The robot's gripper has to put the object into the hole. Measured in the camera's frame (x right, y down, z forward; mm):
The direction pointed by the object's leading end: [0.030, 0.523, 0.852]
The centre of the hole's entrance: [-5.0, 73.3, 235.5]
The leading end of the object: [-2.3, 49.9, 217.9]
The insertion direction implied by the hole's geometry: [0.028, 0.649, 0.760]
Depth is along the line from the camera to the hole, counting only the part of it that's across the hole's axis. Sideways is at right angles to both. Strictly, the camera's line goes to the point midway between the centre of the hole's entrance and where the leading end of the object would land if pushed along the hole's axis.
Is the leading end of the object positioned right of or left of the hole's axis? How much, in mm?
Right, 4 mm
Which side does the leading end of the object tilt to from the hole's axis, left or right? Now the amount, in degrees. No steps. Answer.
Right, 1°
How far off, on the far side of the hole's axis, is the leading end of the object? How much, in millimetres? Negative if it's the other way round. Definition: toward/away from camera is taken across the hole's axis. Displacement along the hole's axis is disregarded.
6
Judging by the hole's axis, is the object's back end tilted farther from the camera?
No
